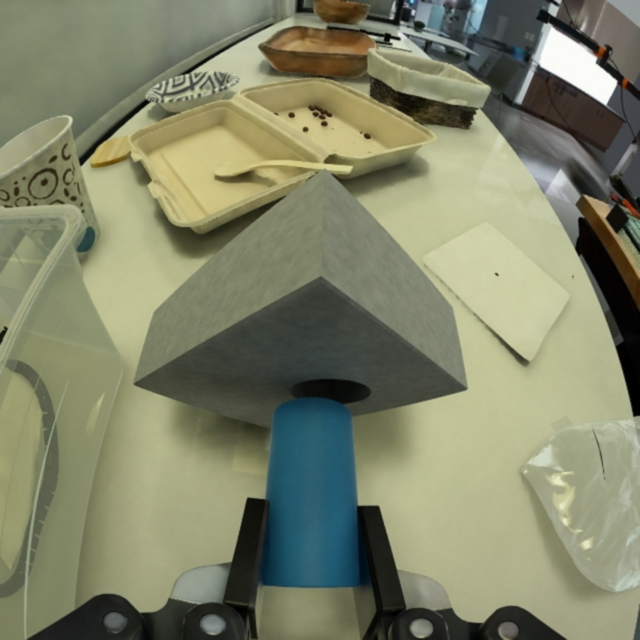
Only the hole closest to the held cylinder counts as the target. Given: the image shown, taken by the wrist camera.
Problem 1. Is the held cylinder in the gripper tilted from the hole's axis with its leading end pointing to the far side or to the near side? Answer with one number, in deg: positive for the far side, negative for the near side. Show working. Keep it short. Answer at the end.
If it were straight, the held cylinder would be seen about 76° from end-on
It's seen about 60° from end-on
Its tail end leans 76 - 60 = 16° to the near side, so its leading end points to the far side
Final answer: +16

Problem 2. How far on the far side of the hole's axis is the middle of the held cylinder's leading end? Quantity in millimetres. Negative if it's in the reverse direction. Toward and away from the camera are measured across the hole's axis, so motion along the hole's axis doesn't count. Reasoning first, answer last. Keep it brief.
Leading end at (312, 418), hole at (330, 393)
Gap along the axis ≈ 9.6 mm
Pushed straight in, it lands at (313, 393)
Its miss has a component of 0.5 px to the far side
Scale that way ≈ 0.84 px/mm
Offset = 0.5 / 0.84 = 0.6 mm
Final answer: +0.6

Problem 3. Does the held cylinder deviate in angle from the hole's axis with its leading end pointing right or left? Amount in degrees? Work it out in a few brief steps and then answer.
Leading end at (312, 418)
50 mm back along its center line: (311, 559)
If it were straight, that would be at (307, 556)
The difference has a component of 4.7 px right
At about 3.24 px/mm, that's 4.7 / 3.24 = 1.5 mm
Its tail end leans asin(1.5 / 50) = 2° that way, so its leading end points left
Final answer: Left, 2°

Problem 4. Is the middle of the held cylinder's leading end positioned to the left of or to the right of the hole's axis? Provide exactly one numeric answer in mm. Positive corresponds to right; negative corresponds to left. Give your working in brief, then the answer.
Leading end at (312, 418), hole at (330, 393)
Gap along the axis ≈ 9.6 mm
Pushed straight in, it lands at (313, 393)
Its miss has a component of 16.9 px left
Scale that way ≈ 2.71 px/mm
Offset = 16.9 / 2.71 = 6.2 mm
Final answer: -6.2
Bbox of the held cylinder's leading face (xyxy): [272, 396, 352, 436]
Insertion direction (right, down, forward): [0.03, -0.85, 0.52]
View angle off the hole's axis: 72°
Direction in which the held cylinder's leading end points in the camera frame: [0.00, -0.67, 0.74]
